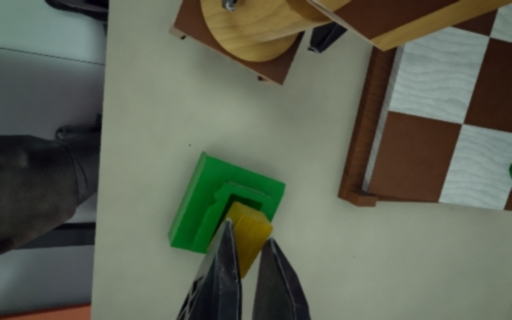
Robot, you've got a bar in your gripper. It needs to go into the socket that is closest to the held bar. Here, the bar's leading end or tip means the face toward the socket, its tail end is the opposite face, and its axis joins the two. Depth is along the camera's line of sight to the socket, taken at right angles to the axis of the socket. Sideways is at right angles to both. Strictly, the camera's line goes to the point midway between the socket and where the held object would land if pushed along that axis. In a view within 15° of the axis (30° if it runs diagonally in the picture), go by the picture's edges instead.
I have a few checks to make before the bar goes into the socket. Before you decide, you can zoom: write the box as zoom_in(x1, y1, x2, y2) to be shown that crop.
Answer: zoom_in(160, 170, 290, 300)
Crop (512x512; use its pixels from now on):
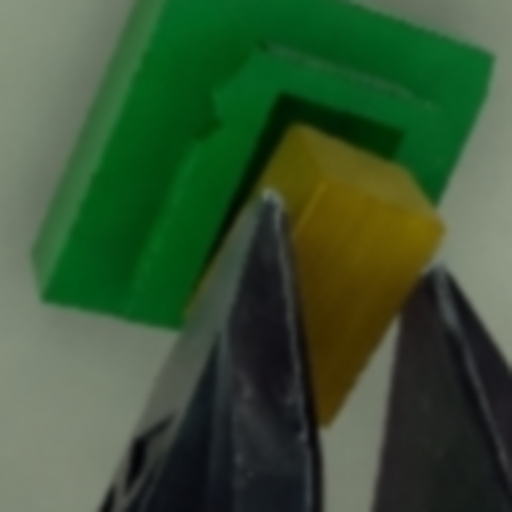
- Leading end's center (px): [295, 240]
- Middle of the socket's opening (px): [298, 216]
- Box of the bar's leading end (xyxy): [178, 117, 409, 355]
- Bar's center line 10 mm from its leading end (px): [317, 289]
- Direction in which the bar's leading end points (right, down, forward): [-0.29, -0.28, 0.91]
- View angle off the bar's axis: 33°
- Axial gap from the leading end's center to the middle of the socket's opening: 3.8 mm
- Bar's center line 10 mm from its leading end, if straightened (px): [325, 284]
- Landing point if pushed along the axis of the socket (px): [285, 225]
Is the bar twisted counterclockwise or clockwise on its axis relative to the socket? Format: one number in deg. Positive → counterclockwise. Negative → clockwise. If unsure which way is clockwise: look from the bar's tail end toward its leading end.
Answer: -5
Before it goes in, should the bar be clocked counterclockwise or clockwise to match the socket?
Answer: counterclockwise
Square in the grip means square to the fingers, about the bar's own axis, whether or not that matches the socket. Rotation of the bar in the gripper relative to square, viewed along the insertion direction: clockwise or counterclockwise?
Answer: Clockwise
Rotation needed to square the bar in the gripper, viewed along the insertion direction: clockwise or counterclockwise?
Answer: Counterclockwise
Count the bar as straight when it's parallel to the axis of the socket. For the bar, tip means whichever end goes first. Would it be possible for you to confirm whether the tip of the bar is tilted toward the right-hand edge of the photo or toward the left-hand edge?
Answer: It is tilted toward the right-hand edge.
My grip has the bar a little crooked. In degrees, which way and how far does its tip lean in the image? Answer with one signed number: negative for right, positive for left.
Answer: -6°
